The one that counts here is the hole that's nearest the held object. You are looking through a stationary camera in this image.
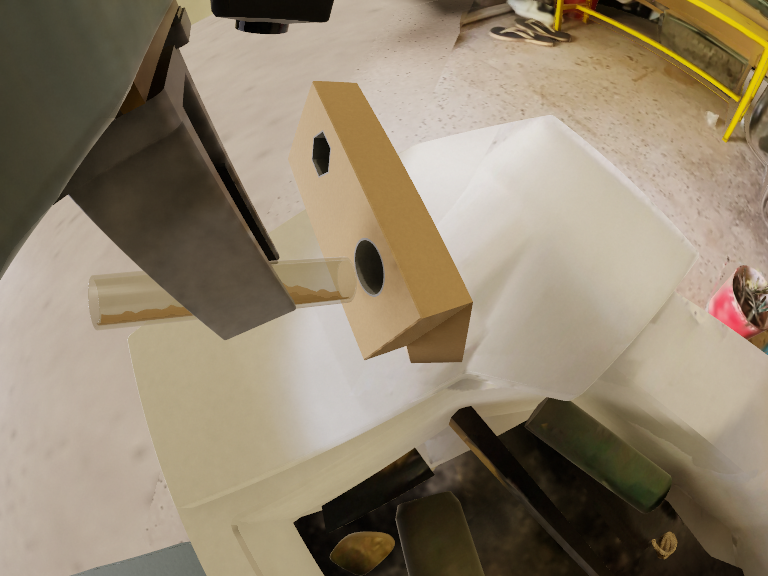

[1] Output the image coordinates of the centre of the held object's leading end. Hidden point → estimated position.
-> [346, 279]

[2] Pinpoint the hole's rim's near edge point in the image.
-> [382, 264]

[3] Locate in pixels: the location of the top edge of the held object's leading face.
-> [344, 256]

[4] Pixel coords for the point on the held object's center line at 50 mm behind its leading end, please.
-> [225, 290]

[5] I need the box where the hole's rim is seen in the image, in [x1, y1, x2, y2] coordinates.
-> [355, 240, 383, 294]

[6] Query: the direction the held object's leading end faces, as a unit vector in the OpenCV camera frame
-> [0.85, -0.09, 0.53]

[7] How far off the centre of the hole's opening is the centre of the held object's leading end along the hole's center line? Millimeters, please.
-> 6.4 mm

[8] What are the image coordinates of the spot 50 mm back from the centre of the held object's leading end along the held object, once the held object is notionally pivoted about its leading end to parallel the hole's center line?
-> [227, 307]

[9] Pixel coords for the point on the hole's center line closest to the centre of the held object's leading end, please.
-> [354, 270]

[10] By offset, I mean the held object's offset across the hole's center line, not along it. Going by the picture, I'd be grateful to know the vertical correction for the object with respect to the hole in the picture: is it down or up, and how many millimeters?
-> Up, 2.9 mm

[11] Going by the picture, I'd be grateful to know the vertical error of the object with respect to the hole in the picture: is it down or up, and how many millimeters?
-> Down, 2.9 mm

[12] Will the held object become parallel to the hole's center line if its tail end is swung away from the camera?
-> yes

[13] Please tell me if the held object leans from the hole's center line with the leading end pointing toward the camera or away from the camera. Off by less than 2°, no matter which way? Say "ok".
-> ok

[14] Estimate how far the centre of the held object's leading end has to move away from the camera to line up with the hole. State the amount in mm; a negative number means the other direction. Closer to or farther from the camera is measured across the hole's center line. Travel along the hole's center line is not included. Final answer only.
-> -9.1

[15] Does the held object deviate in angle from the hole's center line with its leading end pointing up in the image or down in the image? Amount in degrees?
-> down, 7°

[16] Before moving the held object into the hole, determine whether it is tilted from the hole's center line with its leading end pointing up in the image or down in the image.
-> down
